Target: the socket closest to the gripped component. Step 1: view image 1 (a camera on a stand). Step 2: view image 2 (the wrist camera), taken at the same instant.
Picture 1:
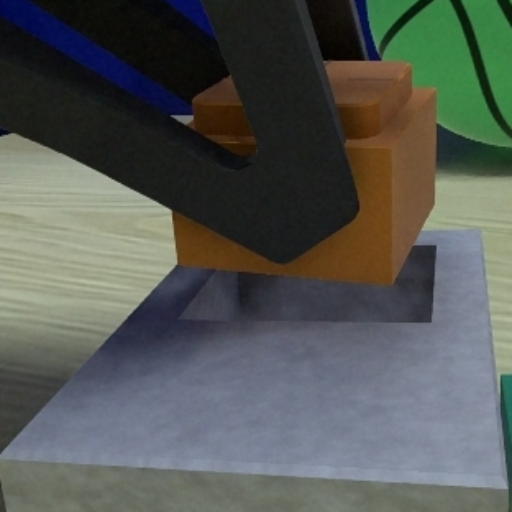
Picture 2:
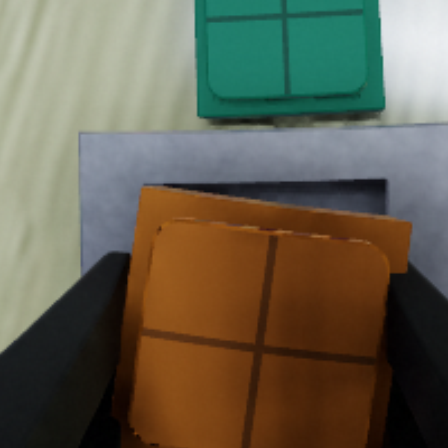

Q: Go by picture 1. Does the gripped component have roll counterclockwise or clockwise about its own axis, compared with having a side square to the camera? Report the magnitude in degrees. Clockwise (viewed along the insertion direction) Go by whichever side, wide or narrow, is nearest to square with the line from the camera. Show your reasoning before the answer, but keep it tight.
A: Across its leading end, its midline runs from (218, 226) to (415, 240)
Square to the camera, that would run from (211, 238) to (417, 227)
So it's rolled about 18° clockwise
Final answer: 18 degrees clockwise
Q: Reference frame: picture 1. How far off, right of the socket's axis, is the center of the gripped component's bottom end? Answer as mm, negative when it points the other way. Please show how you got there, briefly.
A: Leading end at (312, 233), socket at (318, 279)
Gap along the axis ≈ 7.4 mm
Pushed straight in, it lands at (315, 278)
Its miss has a component of 2.6 px left
Scale that way ≈ 6.37 px/mm
Offset = 2.6 / 6.37 = 0.4 mm
Final answer: -0.4
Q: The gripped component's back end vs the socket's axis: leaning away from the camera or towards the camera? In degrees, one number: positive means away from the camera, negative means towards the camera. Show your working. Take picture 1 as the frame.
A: If it were straight, the gripped component would be seen about 74° from end-on
It's seen about 68° from end-on
Its back end leans 74 - 68 = 6° towards the camera, so its leading end points away from the camera
Final answer: -6
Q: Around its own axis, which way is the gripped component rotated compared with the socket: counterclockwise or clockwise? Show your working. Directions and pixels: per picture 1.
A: Across its leading end, its midline runs from (218, 226) to (415, 240)
Matched to the socket, that would run from (213, 232) to (417, 234)
So it's rolled about 9° clockwise
Final answer: Clockwise
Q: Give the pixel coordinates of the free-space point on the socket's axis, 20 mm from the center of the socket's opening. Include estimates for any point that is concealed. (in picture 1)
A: (311, 153)
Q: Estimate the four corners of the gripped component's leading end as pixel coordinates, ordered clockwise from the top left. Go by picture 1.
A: (177, 265), (253, 193), (435, 203), (392, 286)
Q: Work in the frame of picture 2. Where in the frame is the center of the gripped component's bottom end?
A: (258, 316)
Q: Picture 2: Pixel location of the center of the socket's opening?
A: (267, 304)
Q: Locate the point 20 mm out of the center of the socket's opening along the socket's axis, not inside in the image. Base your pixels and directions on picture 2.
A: (251, 330)
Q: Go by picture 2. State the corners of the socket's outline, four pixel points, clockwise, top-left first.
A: (142, 183), (388, 178), (394, 419), (150, 419)
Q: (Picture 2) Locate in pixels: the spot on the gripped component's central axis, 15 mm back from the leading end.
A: (259, 335)
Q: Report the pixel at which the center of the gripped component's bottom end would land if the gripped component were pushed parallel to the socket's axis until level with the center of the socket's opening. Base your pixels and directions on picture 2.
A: (264, 307)
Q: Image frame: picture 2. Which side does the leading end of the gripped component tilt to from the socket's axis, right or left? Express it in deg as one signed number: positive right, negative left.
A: -6
